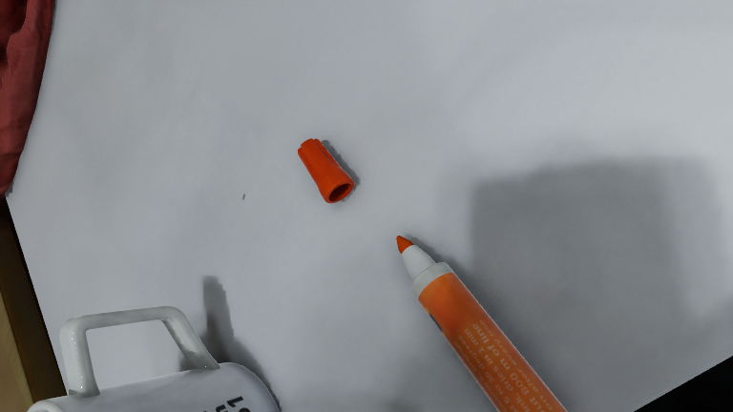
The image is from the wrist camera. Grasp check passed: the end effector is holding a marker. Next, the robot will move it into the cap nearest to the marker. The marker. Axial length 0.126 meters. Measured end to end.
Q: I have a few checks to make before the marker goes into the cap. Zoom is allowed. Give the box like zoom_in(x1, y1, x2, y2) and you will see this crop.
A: zoom_in(300, 90, 500, 290)
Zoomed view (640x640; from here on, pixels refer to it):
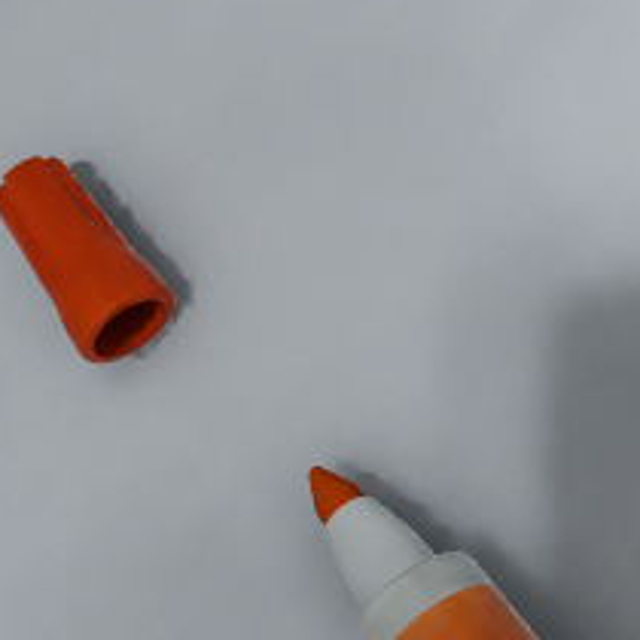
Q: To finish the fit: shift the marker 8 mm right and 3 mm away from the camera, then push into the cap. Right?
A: Not yet. That move goes the wrong way. Tilt the marker's rear end 12° away from the camera, pivoting on its leading end. Shift the marker 8 mm left and 3 mm away from the camera. Then guide it straight in.
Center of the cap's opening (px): x=129, y=328
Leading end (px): x=311, y=467
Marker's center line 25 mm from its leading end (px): x=430, y=622
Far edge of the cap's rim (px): x=141, y=343
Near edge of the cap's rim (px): x=117, y=313
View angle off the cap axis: 64°
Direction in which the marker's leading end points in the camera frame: [-0.49, -0.65, 0.58]
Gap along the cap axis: 31 mm
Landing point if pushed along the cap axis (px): x=176, y=283
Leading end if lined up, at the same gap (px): x=259, y=513
